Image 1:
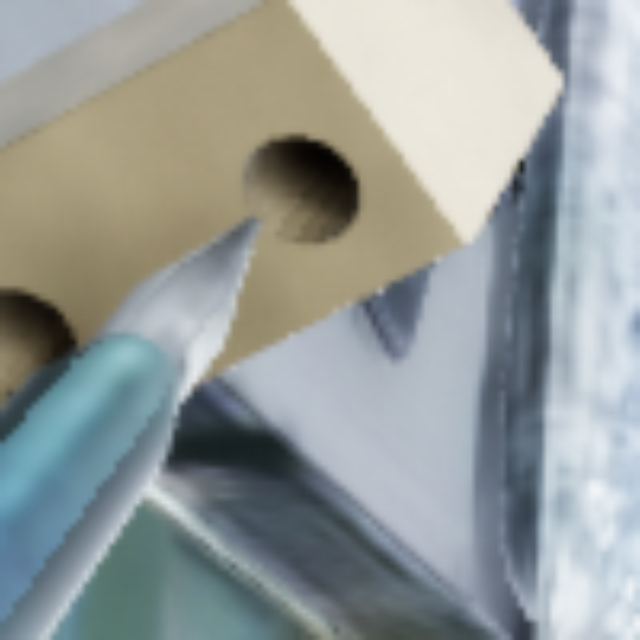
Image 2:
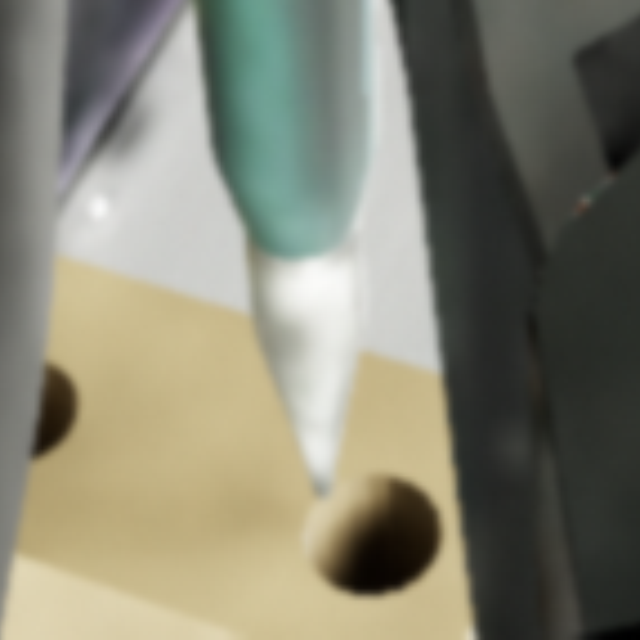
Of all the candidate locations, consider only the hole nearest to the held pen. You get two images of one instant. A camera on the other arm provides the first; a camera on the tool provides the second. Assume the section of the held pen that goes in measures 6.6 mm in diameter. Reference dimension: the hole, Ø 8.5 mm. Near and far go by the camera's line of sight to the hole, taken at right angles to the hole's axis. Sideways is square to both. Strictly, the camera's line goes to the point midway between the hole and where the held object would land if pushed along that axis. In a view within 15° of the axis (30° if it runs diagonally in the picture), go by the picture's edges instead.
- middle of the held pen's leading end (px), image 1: (253, 222)
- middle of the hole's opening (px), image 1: (300, 190)
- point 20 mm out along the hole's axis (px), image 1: (202, 323)
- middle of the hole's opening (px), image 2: (372, 533)
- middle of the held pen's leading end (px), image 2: (323, 492)
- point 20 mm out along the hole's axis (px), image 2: (362, 293)
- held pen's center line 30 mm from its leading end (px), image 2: (293, 114)
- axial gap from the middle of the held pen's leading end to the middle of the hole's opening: 2 mm
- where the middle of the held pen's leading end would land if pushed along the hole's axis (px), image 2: (324, 515)
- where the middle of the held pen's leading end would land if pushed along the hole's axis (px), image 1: (262, 209)

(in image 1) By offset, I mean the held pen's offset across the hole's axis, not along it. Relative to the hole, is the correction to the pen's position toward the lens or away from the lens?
Toward the lens

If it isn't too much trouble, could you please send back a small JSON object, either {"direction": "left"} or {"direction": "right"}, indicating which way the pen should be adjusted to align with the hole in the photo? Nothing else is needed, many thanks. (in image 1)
{"direction": "right"}

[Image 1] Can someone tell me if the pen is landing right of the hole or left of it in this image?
It's landing left of it.

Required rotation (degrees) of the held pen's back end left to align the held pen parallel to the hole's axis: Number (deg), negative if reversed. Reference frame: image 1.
-1

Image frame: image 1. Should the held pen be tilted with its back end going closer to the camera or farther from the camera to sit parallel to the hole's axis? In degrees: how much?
closer, 1°

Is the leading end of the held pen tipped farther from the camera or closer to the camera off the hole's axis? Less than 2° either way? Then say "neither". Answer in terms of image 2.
neither
